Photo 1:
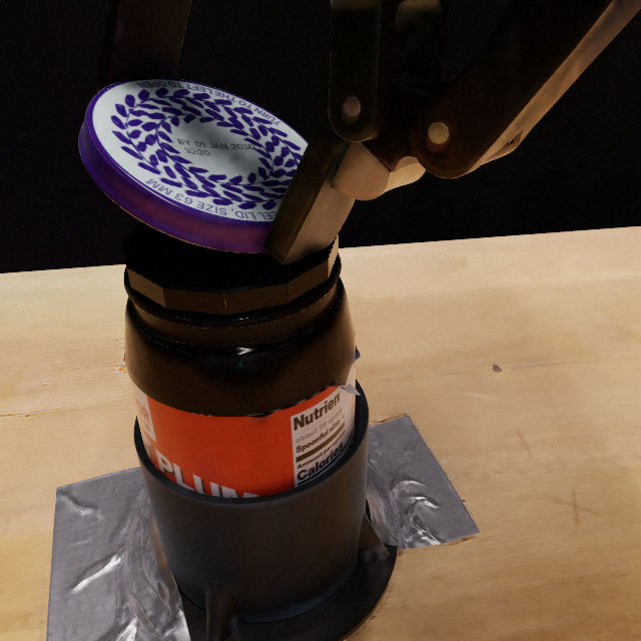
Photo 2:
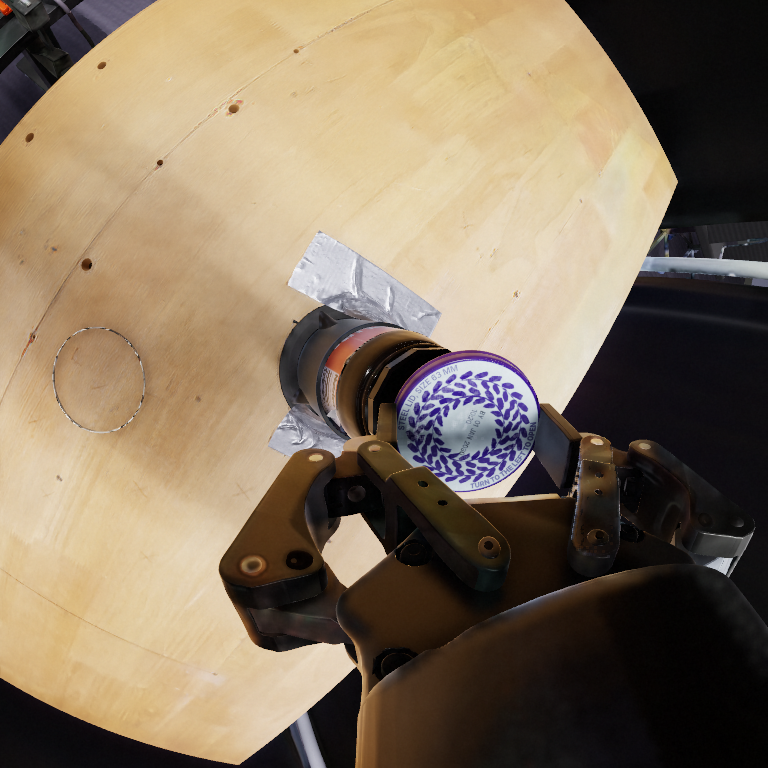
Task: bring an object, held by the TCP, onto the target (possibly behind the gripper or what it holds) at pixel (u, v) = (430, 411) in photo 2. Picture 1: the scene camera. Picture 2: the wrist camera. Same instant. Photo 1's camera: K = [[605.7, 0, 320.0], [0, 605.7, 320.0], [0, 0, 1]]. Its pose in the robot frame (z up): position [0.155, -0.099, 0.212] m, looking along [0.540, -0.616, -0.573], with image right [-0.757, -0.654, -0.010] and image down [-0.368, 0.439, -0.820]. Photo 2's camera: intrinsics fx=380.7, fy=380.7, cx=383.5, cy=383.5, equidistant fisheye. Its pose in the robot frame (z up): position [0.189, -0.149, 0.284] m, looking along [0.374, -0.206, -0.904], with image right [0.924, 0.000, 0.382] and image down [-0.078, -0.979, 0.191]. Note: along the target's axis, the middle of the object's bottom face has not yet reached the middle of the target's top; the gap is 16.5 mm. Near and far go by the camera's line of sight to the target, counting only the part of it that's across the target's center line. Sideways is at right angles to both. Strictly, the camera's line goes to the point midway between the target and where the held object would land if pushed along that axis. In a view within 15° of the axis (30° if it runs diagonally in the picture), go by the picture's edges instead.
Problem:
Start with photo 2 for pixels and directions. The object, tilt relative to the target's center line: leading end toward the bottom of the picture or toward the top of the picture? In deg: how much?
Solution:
19° up
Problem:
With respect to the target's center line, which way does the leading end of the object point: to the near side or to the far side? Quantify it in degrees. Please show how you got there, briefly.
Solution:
Leading end at (466, 422)
10 mm back along its center line: (470, 433)
If it were straight, that would be at (479, 429)
The difference has a component of 4.9 px to the near side
At about 1.78 px/mm, that's 4.9 / 1.78 = 2.8 mm
Its tail end leans asin(2.8 / 10) = 16° that way, so its leading end points to the far side
Answer: 16° to the far side
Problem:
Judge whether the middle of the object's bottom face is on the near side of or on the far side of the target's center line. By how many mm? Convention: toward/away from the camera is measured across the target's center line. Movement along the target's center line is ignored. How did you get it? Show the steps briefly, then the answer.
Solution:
Photo 2: leading end at (466, 422), target at (430, 411)
Photo 1: leading end at (209, 169), target at (231, 236)
Let g be the gap along the axis, d the offset away from photo 2's camera, and s the offset downward in photo 2
s ≈ -2.4 mm
In photo 2 it looks 16.5 mm out along the axis: 0.55 g + 0.83 d + 0.01 s = 16.5
In photo 1 it looks 18.5 mm out along the axis: 0.89 g + 0.44 d + 0.08 s = 18.5
Solving: g = 16.6 mm, d = 8.9 mm
Answer: 8.9 mm to the far side
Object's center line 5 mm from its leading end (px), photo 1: (214, 154)
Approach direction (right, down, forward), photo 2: [-0.38, -0.19, 0.90]
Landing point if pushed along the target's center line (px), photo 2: (446, 413)
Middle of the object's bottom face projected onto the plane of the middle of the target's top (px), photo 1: (216, 224)
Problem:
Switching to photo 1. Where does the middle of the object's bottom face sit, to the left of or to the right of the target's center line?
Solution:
Left
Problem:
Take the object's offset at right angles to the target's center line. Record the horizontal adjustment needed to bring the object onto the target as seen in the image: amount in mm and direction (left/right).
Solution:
3.9 mm right
